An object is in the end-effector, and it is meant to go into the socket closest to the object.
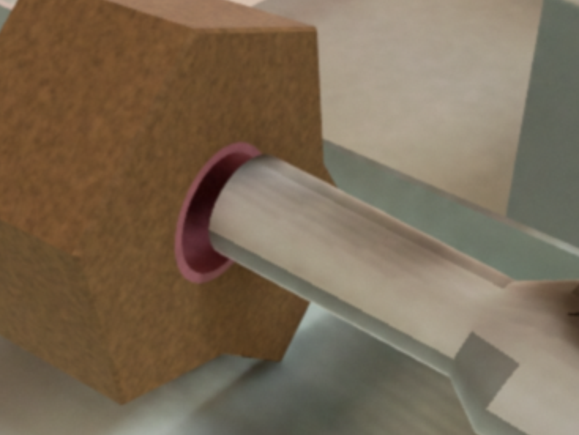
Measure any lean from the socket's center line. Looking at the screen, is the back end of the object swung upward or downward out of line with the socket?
downward

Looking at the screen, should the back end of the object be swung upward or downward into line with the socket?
upward

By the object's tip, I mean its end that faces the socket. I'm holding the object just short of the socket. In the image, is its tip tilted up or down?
Up

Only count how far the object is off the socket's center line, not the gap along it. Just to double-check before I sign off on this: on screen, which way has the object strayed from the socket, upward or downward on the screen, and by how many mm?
Upward, 2.4 mm
